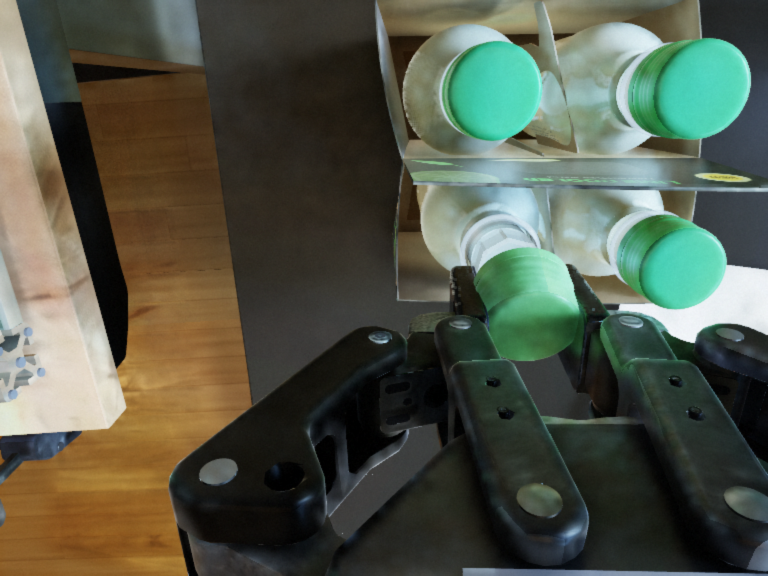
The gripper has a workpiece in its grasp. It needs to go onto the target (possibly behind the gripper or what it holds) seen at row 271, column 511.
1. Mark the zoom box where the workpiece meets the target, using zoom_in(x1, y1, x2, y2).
zoom_in(450, 180, 600, 330)
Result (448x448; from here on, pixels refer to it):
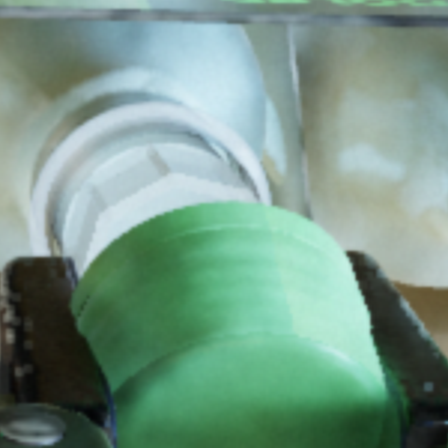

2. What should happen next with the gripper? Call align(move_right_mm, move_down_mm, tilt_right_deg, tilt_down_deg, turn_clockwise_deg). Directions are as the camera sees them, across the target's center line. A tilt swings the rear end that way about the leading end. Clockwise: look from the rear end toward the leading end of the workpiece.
align(0.0, 0.5, 1, -22, 0)

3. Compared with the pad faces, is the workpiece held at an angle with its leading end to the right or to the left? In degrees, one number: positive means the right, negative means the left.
-0.1

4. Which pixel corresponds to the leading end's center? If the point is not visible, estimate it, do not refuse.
(210, 312)

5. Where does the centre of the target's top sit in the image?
(182, 272)

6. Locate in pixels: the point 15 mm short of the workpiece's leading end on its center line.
(236, 428)

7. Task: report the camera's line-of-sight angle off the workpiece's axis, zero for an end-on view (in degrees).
42.2 deg

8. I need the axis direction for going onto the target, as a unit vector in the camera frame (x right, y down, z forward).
[0.03, -0.32, 0.95]

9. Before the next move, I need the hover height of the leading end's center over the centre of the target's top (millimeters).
14 mm

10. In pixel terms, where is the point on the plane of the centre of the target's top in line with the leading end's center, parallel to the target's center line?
(182, 268)

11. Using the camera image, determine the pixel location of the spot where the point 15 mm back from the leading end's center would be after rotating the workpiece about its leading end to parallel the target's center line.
(246, 370)

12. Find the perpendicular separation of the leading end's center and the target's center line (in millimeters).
1 mm
